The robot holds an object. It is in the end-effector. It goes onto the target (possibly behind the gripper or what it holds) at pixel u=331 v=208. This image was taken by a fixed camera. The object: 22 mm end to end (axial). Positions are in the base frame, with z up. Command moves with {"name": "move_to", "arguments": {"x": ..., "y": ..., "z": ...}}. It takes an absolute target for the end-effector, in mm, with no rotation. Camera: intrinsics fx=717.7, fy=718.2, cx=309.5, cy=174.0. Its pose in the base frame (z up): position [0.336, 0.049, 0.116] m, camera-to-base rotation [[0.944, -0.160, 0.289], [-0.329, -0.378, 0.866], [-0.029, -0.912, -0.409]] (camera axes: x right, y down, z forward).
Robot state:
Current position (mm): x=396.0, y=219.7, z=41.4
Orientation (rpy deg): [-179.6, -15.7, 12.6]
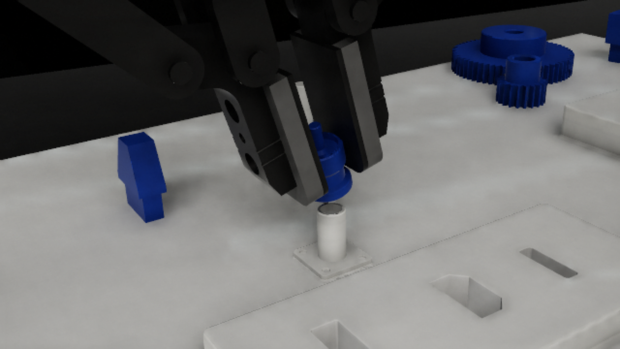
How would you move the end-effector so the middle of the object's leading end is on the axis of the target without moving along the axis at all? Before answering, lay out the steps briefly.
Now at x=396.0, y=219.7, z=41.4
Move by x=0.1, y=-2.1, z=0.0
x: 396.0 + 0.1 = 396.1
y: 219.7 - 2.1 = 217.6
z: 41.4 + 0.0 = 41.4
So: {"name": "move_to", "arguments": {"x": 396.1, "y": 217.6, "z": 41.4}}
